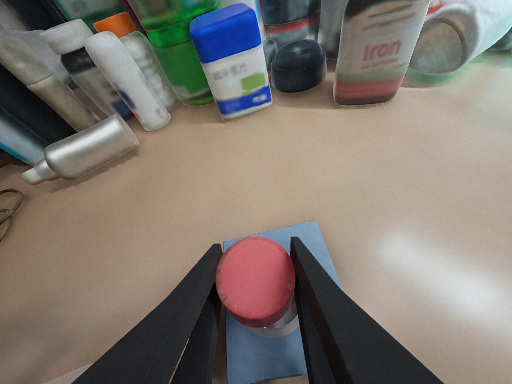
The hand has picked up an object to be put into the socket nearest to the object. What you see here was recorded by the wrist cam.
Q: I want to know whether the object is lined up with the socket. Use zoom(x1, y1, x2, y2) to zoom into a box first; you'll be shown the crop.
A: zoom(190, 230, 330, 370)
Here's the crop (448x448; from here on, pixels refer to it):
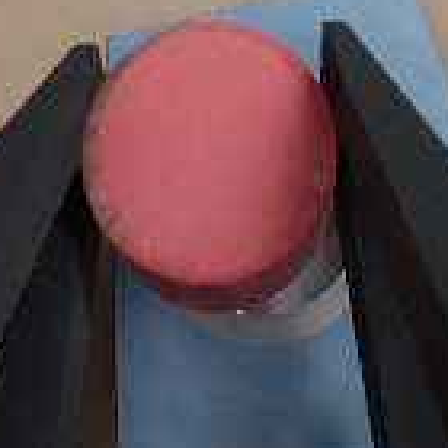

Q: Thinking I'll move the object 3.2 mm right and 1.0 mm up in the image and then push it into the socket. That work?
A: Not yet. Swing the object's back end 8.7° left and 4.2° down in the image, pivoting on its leading end. Then make that move, and slide it straight in.

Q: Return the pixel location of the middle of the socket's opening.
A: (257, 188)

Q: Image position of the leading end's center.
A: (216, 175)

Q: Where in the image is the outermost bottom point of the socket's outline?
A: (262, 315)

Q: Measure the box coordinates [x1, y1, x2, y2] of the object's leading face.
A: [104, 67, 331, 313]

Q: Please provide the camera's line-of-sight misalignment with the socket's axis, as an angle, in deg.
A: 13.7°

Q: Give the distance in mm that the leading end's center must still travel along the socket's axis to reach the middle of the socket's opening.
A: Hard to tell when looking along the axis: probably 10 to 22 mm. A side view would help.

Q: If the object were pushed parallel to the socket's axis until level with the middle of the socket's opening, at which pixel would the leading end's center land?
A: (238, 195)
